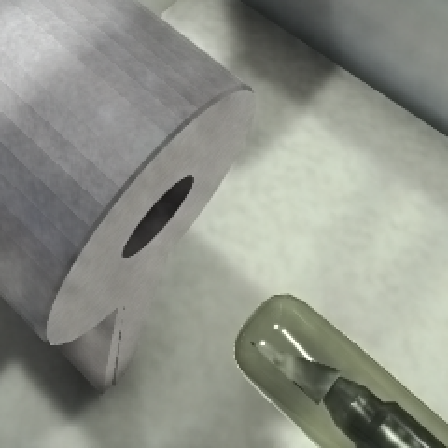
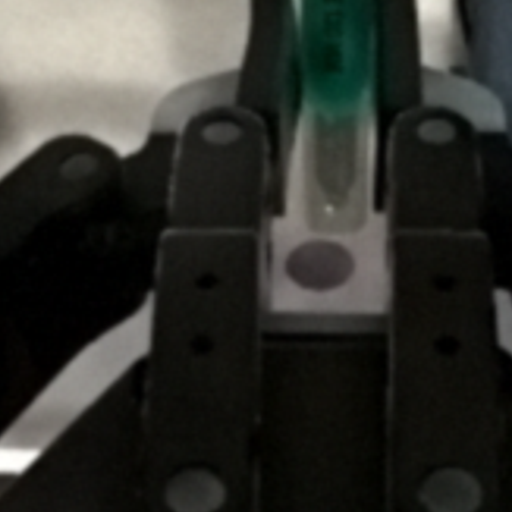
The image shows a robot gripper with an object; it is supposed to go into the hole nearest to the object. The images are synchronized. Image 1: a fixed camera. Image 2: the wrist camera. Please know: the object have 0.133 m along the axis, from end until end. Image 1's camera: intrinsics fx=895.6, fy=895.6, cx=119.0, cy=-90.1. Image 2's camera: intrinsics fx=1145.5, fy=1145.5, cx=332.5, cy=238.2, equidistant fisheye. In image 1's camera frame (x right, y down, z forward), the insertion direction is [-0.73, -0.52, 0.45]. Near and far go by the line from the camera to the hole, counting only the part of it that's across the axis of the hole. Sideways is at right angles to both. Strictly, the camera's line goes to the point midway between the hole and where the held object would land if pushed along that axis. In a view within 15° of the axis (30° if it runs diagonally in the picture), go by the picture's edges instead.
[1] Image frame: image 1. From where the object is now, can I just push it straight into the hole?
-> Not yet. Shift the object 1.6 mm up in the image and 4.7 mm farther from the camera. Then guide it straight in.

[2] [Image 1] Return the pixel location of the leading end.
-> (251, 316)

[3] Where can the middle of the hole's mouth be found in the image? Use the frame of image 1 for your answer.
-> (159, 216)

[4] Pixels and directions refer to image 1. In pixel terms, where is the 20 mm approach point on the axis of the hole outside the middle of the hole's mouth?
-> (267, 314)

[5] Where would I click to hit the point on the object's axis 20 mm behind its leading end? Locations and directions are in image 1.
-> (380, 433)

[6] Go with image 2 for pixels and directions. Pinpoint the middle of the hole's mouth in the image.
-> (320, 264)

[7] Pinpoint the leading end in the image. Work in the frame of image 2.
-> (335, 229)

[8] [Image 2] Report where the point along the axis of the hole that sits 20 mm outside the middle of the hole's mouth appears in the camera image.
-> (318, 213)

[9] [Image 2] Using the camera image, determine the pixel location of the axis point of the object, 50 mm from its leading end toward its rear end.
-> (336, 72)

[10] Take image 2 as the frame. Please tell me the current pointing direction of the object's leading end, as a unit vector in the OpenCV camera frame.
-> [0.00, 0.55, 0.84]

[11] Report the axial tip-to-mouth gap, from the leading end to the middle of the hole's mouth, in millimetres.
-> 18.9 mm

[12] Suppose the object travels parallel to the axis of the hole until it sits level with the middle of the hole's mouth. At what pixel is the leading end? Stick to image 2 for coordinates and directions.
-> (336, 277)

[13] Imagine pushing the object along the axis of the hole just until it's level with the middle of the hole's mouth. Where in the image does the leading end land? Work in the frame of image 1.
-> (146, 220)

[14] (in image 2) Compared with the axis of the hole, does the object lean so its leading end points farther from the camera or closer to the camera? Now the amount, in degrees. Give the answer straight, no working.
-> farther, 1°

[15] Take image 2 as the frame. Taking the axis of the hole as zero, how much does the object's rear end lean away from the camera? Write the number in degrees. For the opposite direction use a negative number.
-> -1
